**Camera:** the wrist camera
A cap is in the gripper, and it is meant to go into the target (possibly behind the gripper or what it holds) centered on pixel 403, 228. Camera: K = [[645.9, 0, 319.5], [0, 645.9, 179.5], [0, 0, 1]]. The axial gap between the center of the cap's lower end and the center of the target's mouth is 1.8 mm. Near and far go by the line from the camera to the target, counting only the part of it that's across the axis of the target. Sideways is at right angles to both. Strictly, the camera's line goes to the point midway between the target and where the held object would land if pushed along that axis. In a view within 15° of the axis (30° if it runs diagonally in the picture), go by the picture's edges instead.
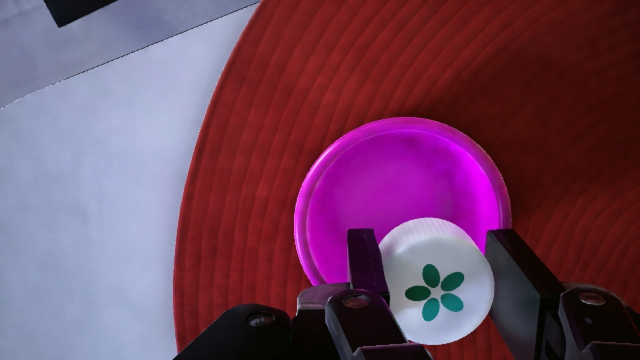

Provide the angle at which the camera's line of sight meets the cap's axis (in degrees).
24 degrees
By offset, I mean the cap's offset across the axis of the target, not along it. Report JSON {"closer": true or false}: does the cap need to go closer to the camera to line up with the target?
{"closer": true}
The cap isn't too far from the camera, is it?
Yes, it is.
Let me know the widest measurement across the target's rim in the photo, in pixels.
198 px
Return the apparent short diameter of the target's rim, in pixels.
188 px
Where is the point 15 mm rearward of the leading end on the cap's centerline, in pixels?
(436, 291)
